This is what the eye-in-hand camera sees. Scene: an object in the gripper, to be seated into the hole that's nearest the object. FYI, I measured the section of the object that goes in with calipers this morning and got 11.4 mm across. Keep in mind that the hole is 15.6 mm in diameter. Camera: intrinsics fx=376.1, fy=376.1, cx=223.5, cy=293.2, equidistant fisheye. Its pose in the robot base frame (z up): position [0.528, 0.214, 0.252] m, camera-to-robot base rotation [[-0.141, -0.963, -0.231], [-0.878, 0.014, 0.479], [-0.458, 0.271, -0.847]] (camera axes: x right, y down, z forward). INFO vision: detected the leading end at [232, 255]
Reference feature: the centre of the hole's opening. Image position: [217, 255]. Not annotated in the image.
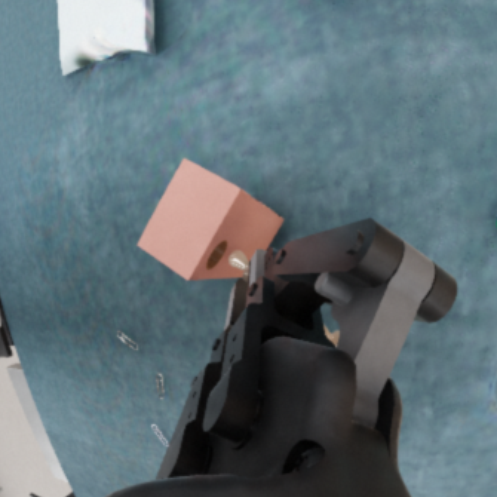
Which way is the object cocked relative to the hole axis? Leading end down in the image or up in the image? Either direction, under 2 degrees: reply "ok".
up

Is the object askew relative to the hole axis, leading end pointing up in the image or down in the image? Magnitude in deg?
up, 6 degrees

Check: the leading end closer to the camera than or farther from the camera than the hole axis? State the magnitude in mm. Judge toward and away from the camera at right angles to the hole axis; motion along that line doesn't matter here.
Can't tell exactly from this view: probably between 10.0 mm closer and 0.0 mm. A closer look or another angle would help.

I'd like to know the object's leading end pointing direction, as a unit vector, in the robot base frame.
[0.63, 0.77, -0.11]

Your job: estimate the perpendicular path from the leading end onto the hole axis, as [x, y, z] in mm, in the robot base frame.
[-3.7, 2.6, 0.1]

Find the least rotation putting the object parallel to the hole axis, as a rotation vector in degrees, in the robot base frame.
[5, -4, 4]

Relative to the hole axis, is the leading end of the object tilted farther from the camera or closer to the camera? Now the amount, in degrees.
farther, 4 degrees

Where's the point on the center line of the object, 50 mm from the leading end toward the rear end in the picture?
[312, 321]

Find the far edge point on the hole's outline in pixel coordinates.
[221, 257]

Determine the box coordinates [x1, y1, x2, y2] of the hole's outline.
[207, 241, 226, 268]

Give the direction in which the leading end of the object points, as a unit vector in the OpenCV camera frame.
[-0.72, -0.62, 0.32]

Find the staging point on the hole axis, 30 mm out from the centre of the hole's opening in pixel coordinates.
[267, 288]

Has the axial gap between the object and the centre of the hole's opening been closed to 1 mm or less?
no

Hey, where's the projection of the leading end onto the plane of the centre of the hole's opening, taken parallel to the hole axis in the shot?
[220, 247]
